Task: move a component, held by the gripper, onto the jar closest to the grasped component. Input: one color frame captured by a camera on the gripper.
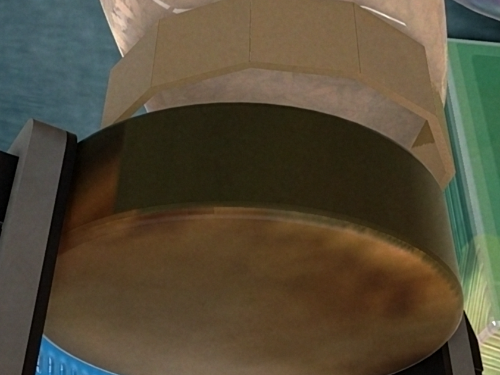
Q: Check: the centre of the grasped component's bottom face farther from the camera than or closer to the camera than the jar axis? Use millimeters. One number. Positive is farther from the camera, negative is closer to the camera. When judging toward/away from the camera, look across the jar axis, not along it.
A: 2.8
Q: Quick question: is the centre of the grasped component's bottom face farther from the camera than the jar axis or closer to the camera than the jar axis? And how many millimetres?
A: 2.8 mm farther
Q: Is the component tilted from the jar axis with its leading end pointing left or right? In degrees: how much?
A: 1 degree left
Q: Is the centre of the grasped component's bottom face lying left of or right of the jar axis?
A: Left
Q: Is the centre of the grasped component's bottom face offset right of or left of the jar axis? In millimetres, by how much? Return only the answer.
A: 5.2 mm left
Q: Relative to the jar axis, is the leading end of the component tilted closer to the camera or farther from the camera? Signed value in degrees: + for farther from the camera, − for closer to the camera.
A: 0
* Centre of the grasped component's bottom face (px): (237, 224)
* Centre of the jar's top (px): (269, 180)
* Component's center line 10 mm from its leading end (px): (237, 280)
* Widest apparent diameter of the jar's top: 356 px
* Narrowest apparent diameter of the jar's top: 199 px
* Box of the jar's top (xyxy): [97, 62, 453, 262]
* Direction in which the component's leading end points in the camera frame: [0.06, -0.79, 0.62]
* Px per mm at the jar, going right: 6.0
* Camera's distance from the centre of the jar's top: 12.6 cm
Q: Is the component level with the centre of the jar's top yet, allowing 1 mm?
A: No
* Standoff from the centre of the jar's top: 7.0 mm
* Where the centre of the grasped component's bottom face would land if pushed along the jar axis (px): (239, 189)
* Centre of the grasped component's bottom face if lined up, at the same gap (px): (269, 216)
